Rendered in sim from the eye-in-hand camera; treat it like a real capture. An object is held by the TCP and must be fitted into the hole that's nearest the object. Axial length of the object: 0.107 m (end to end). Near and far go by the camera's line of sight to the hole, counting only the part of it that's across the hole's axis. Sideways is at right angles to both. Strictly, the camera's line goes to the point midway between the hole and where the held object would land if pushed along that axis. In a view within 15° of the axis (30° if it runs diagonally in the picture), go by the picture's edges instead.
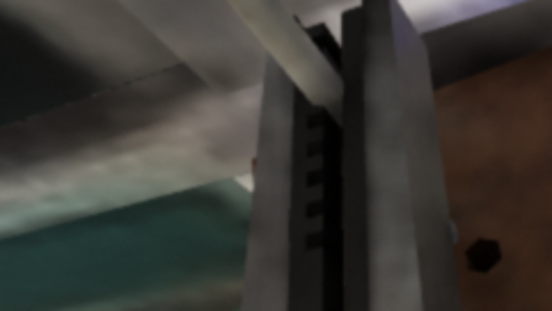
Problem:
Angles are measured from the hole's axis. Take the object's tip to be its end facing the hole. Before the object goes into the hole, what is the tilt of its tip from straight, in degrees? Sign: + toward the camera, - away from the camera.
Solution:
-3°
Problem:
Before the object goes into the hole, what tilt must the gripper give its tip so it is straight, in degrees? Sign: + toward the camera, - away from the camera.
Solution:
+3°
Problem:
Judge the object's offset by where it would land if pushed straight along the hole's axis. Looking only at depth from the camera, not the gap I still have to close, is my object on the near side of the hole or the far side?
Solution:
It's on the far side.
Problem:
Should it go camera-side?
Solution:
Yes.
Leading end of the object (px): [443, 238]
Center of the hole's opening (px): [482, 255]
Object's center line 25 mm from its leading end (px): [368, 143]
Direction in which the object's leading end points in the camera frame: [0.41, 0.62, 0.67]
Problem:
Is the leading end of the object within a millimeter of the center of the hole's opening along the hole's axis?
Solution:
Yes
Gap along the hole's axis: 0.0 cm
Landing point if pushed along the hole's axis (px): [444, 239]
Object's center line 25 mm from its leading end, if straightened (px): [367, 134]
